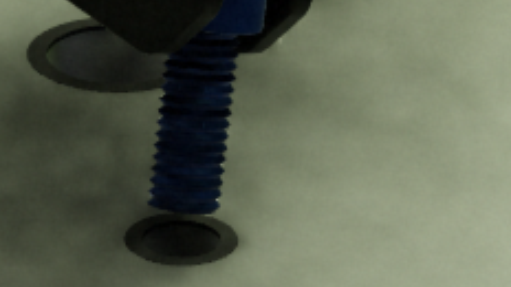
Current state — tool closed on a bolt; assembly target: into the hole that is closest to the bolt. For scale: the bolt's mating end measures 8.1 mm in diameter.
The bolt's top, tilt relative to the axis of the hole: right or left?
Right
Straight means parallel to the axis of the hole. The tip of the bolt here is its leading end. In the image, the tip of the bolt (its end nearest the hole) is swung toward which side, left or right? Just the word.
left
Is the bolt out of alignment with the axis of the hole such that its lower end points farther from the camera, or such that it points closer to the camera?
Closer
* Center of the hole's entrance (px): (181, 238)
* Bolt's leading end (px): (183, 208)
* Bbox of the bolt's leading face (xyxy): [147, 201, 219, 215]
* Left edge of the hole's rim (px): (141, 238)
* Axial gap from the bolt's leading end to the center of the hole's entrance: 3.5 mm
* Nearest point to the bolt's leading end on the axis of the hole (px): (181, 210)
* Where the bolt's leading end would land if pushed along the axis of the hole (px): (182, 236)
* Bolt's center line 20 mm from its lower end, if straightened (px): (185, 42)
